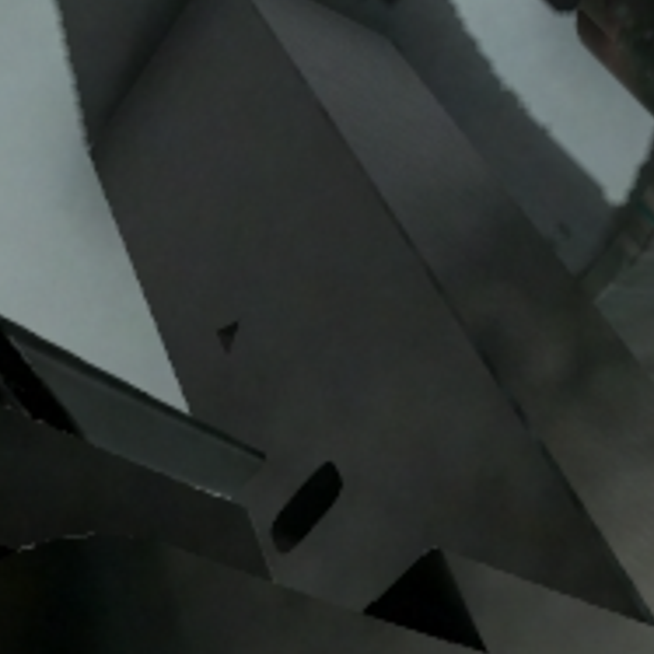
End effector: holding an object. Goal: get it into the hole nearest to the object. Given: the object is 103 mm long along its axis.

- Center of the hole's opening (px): x=305, y=508
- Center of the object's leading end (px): x=246, y=475
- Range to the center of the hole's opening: 18.3 cm
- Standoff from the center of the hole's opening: 12.6 mm
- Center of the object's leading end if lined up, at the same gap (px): x=223, y=486
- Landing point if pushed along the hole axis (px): x=328, y=498
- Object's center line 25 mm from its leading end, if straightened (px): x=59, y=421
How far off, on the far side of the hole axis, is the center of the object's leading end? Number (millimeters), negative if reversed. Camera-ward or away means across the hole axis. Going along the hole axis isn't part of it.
-3.6
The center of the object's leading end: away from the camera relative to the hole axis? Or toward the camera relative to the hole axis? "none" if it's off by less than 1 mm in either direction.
Toward
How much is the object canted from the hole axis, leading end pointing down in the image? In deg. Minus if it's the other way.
+5
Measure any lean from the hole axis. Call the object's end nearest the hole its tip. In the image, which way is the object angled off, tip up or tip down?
Tip down
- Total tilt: 5°
